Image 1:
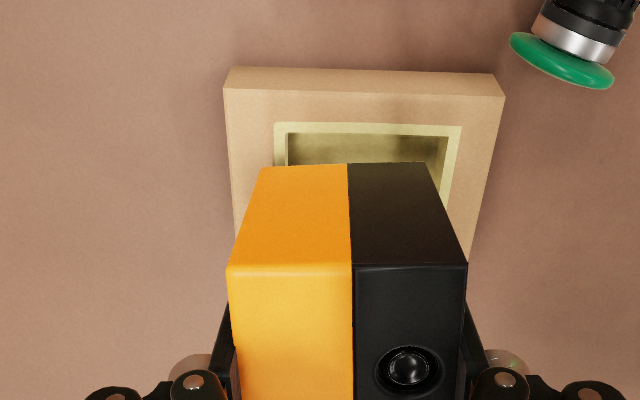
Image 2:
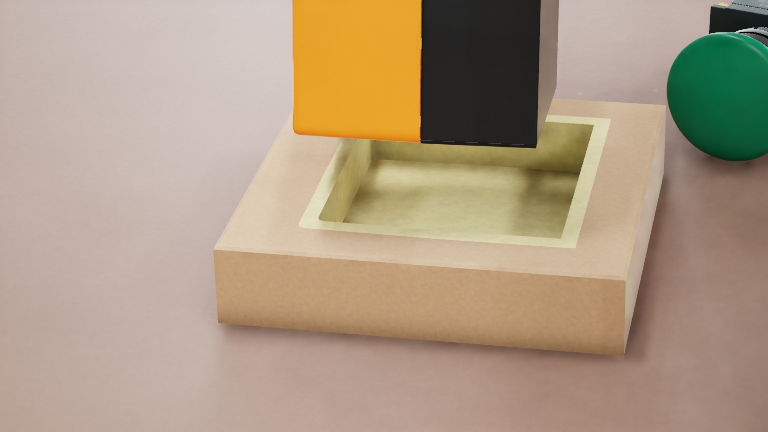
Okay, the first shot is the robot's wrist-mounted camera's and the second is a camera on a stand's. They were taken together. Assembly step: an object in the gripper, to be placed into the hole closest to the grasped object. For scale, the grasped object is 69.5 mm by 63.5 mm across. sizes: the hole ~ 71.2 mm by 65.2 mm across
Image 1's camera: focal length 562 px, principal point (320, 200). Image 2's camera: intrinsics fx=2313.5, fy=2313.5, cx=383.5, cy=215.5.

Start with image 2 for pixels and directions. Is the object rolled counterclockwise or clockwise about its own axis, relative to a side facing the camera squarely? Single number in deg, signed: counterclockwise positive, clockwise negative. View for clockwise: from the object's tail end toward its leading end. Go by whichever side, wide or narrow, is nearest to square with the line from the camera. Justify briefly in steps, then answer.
Across its leading end, its midline runs from (315, 109) to (547, 118)
Square to the camera, that would run from (314, 112) to (547, 115)
So it's rolled about 7° clockwise
Final answer: -7
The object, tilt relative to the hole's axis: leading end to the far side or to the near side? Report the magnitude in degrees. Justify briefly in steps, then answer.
If it were straight, the object would be seen about 65° from end-on
It's seen about 77° from end-on
Its tail end leans 77 - 65 = 12° to the far side, so its leading end points to the near side
Final answer: Near side, 12 deg
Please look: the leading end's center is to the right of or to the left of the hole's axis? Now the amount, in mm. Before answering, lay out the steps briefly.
Leading end at (430, 114), hole at (460, 171)
Gap along the axis ≈ 18.9 mm
Pushed straight in, it lands at (431, 176)
Its miss has a component of 29.1 px left
Scale that way ≈ 3.64 px/mm
Offset = 29.1 / 3.64 = 8.0 mm
Final answer: Left, 8.0 mm
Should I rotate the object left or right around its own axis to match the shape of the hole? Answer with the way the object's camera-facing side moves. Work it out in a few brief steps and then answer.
Across its leading end, its midline runs from (315, 109) to (547, 118)
Matched to the hole, that would run from (316, 107) to (546, 120)
So it's rolled about 3° right
Final answer: Left
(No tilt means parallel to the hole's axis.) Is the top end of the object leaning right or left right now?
Right
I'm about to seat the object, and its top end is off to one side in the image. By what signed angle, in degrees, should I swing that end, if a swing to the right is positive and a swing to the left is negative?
-2°
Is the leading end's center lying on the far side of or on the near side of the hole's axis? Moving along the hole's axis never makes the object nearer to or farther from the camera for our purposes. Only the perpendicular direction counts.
Near side
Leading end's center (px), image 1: (344, 241)
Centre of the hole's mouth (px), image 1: (361, 205)
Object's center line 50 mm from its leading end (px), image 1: (345, 312)
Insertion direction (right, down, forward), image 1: [0.02, -0.58, 0.82]
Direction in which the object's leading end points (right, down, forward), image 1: [0.03, -0.40, 0.91]
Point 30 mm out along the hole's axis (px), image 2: (459, 71)
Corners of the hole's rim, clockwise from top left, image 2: (371, 110), (594, 124), (560, 239), (316, 221)
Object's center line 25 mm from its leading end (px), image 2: (431, 23)
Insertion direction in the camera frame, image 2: [0.03, 0.89, 0.46]
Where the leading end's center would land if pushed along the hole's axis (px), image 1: (343, 213)
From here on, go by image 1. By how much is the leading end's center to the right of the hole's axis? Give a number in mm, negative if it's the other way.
-7.7
